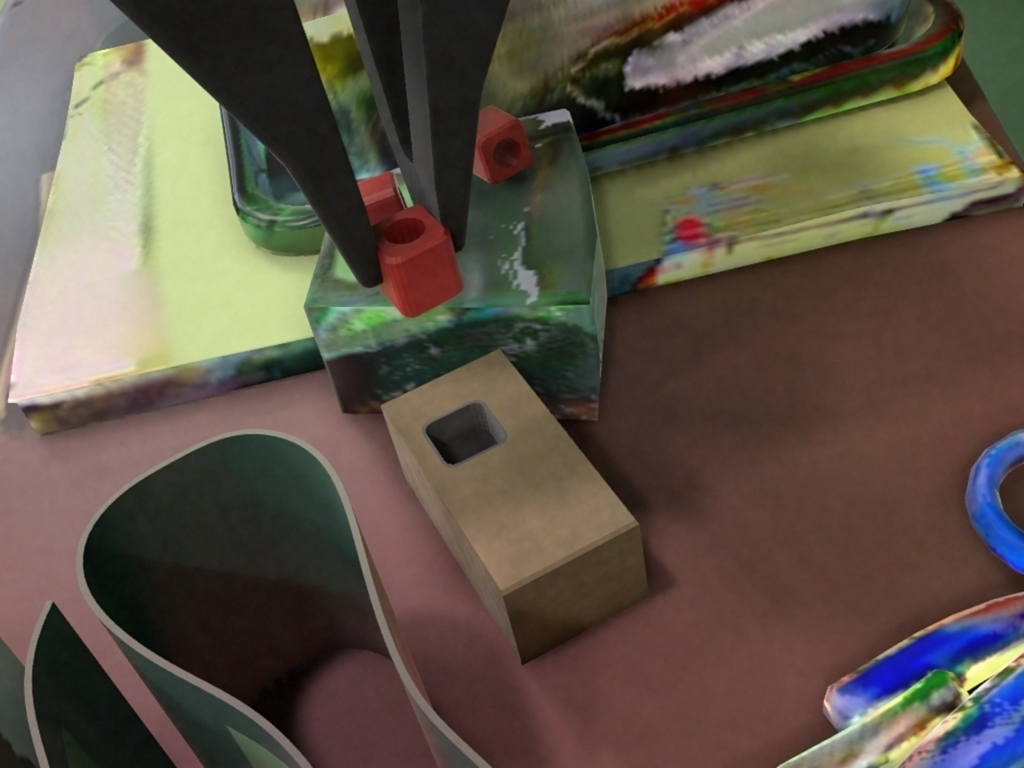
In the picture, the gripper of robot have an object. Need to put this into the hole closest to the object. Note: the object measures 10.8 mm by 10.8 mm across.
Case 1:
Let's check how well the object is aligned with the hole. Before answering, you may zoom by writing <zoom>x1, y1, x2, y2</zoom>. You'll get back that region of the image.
<zoom>280, 60, 710, 490</zoom>
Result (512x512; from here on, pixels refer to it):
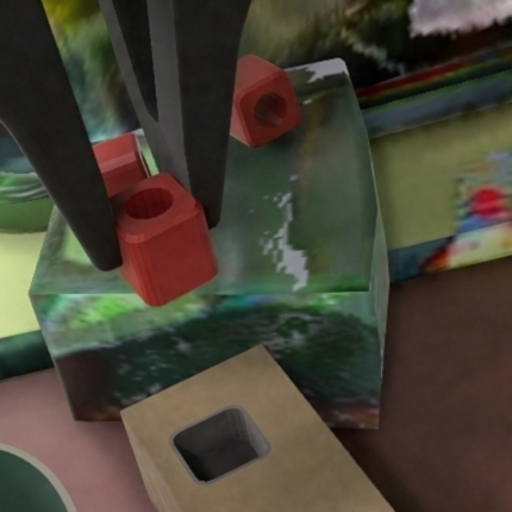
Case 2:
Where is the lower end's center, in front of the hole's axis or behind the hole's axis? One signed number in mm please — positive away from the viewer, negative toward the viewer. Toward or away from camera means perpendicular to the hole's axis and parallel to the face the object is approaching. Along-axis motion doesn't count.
-0.1
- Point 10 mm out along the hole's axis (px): (206, 397)
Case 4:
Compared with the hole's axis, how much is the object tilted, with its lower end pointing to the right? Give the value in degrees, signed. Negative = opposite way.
1
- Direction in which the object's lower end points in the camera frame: [0.17, 0.69, 0.70]
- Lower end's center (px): (170, 274)
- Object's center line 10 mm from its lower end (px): (152, 215)
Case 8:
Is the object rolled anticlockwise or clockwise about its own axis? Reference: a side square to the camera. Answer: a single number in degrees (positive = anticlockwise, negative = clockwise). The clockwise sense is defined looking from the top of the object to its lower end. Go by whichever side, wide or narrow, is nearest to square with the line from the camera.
17
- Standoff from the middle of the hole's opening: 33.7 mm
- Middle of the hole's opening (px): (219, 444)
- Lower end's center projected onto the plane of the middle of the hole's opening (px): (217, 445)
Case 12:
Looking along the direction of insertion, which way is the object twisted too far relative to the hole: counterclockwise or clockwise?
counterclockwise
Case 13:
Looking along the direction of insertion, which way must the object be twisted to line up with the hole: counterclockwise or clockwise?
clockwise
